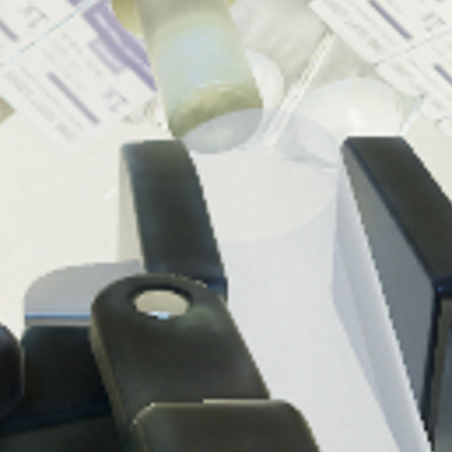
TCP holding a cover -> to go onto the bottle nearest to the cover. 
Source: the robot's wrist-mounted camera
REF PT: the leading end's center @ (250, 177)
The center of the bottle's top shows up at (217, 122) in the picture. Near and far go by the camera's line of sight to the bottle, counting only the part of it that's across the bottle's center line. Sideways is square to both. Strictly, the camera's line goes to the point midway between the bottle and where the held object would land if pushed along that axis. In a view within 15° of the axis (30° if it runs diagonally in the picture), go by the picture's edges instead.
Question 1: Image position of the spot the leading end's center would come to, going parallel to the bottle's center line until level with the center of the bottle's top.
(227, 108)

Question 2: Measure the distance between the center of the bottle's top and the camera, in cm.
18.5 cm

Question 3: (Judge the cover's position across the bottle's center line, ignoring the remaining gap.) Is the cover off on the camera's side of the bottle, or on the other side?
the camera's side

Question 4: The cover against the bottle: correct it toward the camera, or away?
away

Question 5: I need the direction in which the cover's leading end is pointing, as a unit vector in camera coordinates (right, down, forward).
[-0.01, -0.65, 0.76]

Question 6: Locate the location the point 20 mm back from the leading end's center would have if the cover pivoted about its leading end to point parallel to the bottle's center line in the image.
(291, 303)

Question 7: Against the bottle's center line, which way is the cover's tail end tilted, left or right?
Left

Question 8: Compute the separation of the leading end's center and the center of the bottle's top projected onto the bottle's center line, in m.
0.0129

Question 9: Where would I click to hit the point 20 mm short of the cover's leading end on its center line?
(281, 304)
